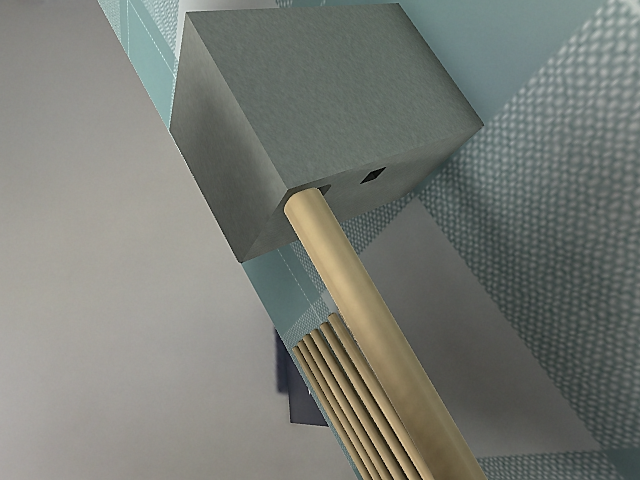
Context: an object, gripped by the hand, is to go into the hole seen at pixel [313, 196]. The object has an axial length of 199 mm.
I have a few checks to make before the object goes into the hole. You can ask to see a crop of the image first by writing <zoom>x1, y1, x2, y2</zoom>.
<zoom>180, 120, 440, 380</zoom>
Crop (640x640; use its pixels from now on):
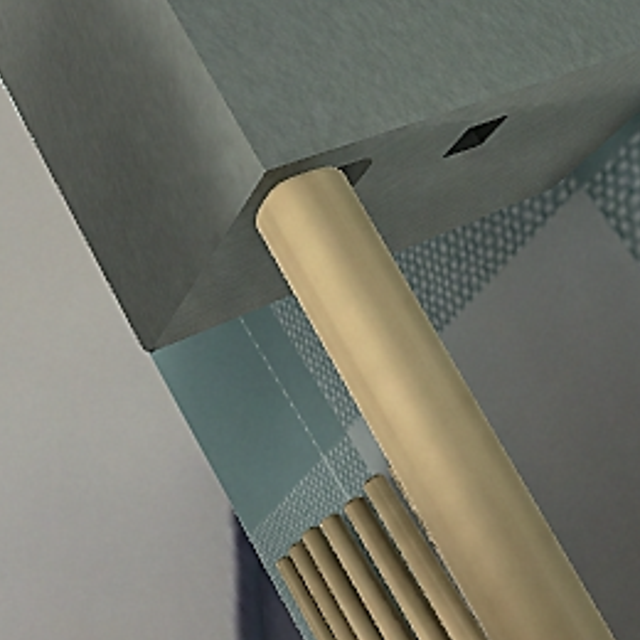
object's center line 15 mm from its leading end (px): [409, 391]
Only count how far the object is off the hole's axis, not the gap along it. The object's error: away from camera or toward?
Toward the camera.
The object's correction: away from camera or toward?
Away from the camera.
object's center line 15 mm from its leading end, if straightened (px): [410, 391]
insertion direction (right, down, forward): [-0.49, -0.85, 0.19]
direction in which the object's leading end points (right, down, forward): [-0.48, -0.85, 0.20]
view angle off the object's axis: 72°
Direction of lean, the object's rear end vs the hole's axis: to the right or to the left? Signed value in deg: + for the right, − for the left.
0
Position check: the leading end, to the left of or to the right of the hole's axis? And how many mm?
2.1 mm left
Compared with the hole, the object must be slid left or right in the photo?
Right
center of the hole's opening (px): [327, 188]
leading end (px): [294, 191]
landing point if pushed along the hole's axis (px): [284, 173]
